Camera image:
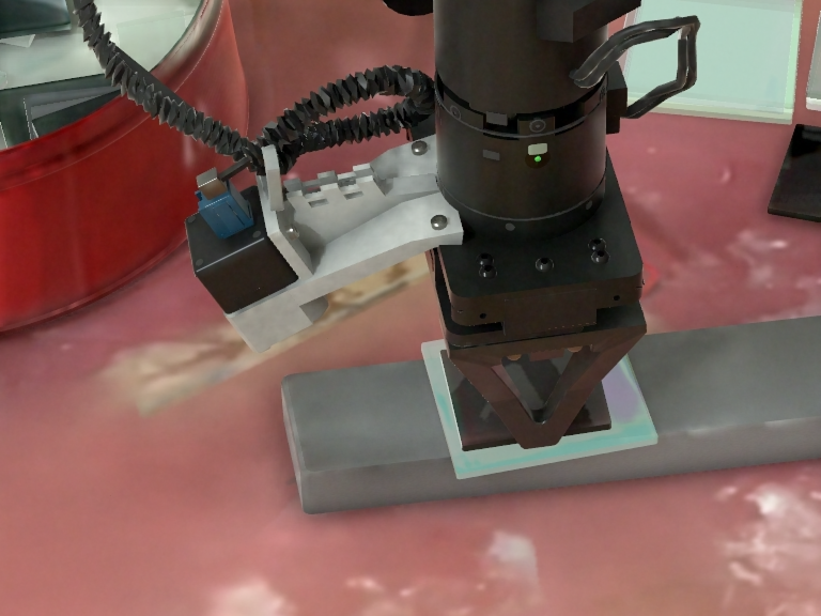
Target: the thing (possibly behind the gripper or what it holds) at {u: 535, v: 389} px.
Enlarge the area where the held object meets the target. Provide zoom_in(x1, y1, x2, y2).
zoom_in(320, 226, 710, 616)
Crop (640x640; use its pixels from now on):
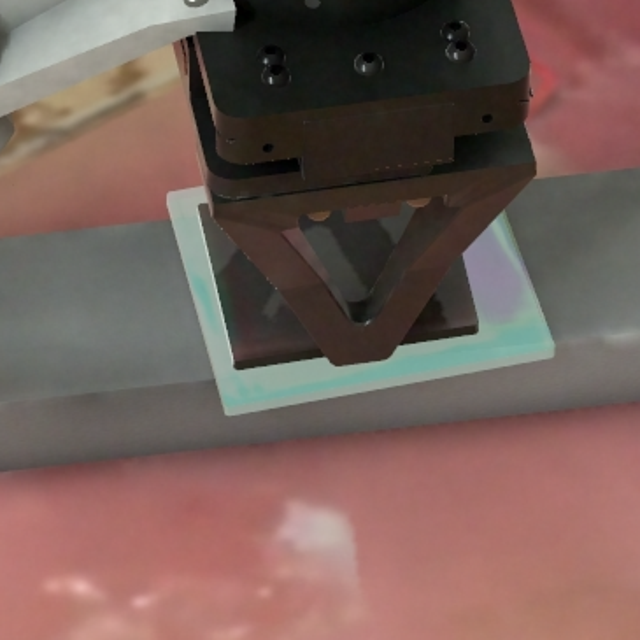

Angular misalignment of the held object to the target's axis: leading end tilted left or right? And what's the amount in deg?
0°

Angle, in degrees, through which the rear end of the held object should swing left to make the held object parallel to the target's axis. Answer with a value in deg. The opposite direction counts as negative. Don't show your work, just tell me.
0

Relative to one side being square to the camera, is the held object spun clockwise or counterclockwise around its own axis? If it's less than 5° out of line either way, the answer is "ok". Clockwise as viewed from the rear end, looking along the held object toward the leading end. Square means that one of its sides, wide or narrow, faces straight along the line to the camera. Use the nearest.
Counterclockwise

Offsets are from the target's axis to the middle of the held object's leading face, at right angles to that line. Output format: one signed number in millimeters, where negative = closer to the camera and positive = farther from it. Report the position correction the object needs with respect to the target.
12.1

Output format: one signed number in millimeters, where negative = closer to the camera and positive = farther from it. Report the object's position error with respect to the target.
-12.1

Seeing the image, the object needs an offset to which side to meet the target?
The right

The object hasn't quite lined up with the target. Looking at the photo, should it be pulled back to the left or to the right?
It should be pulled back to the right.

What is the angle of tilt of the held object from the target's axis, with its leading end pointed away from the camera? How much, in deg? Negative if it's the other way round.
0

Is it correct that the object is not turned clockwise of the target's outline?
No

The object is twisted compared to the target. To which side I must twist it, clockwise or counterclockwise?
Counterclockwise

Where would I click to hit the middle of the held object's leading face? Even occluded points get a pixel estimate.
(339, 273)

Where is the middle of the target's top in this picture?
(354, 269)

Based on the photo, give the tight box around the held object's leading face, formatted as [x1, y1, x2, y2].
[194, 178, 487, 370]

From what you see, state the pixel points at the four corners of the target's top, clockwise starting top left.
(158, 191), (477, 136), (557, 349), (225, 408)

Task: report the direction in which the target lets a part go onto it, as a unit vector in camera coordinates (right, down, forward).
[0.03, 0.72, 0.70]

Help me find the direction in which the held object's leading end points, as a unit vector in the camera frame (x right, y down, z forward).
[0.03, 0.72, 0.69]

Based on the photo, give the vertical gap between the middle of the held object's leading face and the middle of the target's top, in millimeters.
11.1 mm

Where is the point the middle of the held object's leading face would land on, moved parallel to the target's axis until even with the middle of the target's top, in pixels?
(339, 308)
